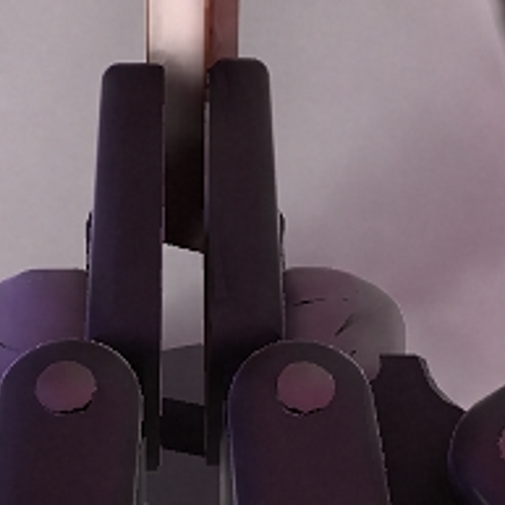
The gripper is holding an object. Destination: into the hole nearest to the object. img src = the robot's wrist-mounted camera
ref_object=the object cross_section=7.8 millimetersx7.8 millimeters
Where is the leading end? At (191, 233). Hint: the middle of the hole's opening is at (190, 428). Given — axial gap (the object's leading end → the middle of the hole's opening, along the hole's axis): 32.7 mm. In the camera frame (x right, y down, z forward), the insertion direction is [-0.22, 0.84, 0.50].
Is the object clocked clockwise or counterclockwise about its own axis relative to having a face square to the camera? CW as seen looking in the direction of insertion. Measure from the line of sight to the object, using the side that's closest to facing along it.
Clockwise
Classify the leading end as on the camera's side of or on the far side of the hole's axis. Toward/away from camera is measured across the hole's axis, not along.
Camera's side
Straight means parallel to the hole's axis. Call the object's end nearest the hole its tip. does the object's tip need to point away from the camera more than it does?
yes
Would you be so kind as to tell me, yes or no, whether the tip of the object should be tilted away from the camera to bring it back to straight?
Yes
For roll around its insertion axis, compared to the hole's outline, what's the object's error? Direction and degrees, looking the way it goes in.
Clockwise 22°
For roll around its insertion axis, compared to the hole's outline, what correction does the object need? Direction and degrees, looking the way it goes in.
Counterclockwise 22°
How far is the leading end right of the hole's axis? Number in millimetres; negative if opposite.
-6.1
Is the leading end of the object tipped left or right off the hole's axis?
Right
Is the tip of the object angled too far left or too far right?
Too far right
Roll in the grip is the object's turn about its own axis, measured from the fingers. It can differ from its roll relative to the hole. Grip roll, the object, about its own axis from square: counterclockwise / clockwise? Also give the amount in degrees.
27 deg clockwise
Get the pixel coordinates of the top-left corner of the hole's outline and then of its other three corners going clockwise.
(160, 396), (226, 410), (221, 460), (153, 446)
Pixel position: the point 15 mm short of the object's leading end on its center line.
(192, 113)
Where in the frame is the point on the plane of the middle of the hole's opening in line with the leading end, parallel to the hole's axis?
(137, 435)
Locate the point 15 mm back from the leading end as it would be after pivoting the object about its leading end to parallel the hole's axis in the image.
(219, 127)
